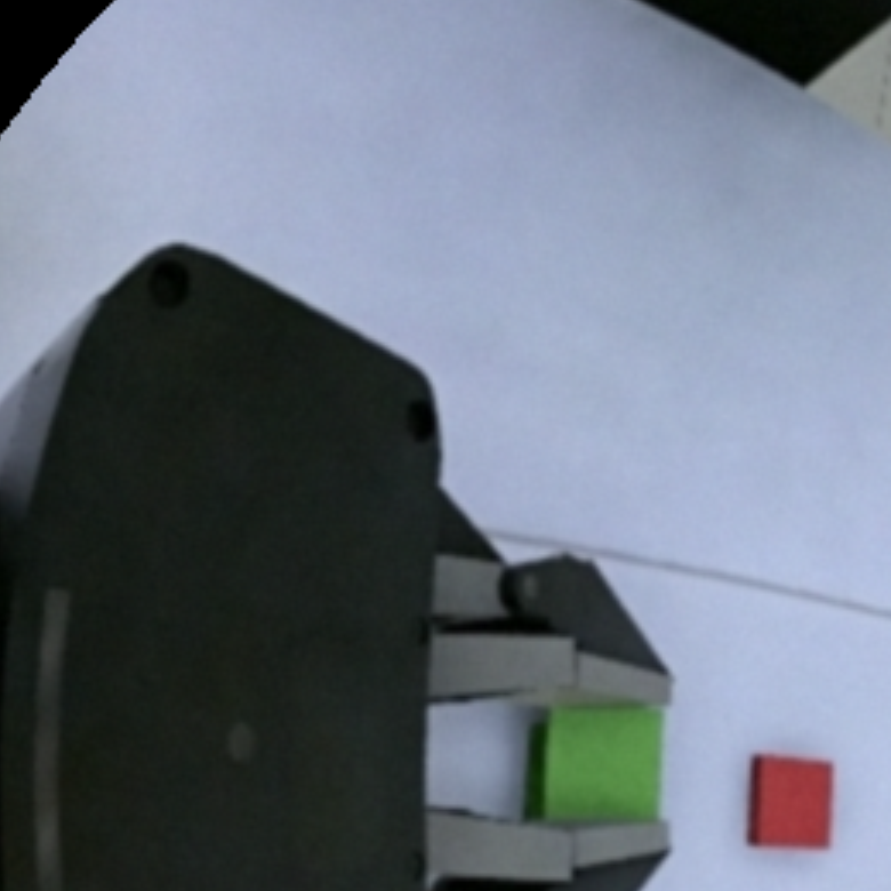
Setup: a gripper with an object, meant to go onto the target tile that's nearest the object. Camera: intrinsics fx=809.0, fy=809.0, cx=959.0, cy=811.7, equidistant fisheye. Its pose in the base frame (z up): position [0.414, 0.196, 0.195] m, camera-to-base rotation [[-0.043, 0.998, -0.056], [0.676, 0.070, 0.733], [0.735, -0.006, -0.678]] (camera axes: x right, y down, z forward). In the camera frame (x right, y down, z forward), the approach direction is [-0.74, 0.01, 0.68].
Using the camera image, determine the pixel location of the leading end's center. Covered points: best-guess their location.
(602, 765)
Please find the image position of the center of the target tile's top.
(577, 782)
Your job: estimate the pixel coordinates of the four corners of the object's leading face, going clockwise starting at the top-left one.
(549, 703), (661, 709), (656, 825), (543, 822)
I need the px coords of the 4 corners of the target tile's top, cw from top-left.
(532, 722), (629, 735), (622, 839), (524, 833)
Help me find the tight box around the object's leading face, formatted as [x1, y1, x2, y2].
[543, 703, 661, 825]
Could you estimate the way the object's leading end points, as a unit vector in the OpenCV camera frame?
[-0.54, -0.03, 0.84]
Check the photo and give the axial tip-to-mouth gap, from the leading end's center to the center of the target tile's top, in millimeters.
19.2
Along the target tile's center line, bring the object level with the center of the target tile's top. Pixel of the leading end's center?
(573, 769)
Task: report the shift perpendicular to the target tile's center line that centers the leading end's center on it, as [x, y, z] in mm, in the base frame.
[3.0, 1.4, 0.0]
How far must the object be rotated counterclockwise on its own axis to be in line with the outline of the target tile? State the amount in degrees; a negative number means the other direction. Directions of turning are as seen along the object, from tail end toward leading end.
-3
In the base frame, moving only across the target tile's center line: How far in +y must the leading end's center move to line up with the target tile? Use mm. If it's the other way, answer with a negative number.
1.4
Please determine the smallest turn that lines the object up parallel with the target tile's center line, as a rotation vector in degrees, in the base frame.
[-15, -3, 0]
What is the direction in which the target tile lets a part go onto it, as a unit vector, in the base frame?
[0.00, 0.00, -1.00]
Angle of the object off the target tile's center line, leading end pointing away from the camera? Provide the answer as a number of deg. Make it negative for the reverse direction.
15
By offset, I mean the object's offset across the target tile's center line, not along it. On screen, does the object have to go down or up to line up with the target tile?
Down
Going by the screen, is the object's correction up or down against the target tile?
The correction is down on the screen.
